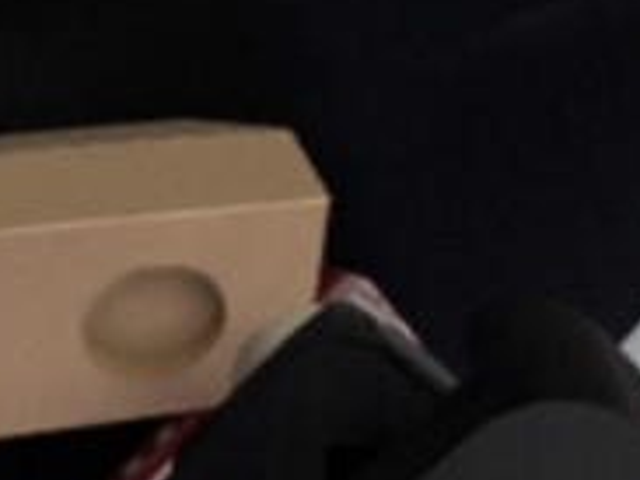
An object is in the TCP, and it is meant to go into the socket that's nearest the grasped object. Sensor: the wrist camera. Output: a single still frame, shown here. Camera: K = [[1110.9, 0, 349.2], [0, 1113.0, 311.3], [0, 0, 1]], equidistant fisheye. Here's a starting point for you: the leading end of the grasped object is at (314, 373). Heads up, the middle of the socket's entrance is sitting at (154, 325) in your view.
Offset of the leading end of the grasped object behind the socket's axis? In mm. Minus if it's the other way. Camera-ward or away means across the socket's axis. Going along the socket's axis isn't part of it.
-12.5
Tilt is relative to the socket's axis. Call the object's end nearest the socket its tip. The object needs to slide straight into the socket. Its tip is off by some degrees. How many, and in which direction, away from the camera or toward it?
9 degrees, away from the camera.
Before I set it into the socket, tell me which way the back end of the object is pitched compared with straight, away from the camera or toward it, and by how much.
Toward the camera by 9°
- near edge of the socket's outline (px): (129, 271)
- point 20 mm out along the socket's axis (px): (179, 399)
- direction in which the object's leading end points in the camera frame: [-0.18, -0.55, 0.81]
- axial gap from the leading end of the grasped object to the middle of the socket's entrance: 37.6 mm
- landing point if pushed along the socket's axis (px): (247, 231)
